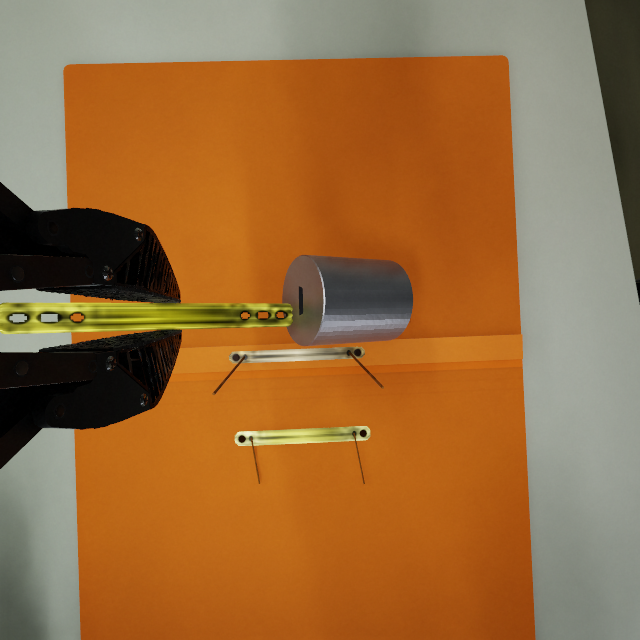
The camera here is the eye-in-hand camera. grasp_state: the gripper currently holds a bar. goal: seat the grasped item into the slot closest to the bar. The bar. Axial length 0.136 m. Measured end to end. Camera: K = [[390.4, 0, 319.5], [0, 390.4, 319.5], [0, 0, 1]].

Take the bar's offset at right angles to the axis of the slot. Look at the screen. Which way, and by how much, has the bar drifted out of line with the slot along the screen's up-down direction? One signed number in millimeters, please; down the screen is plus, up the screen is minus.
+8.1 mm
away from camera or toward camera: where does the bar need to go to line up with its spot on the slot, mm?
toward camera, 10.1 mm
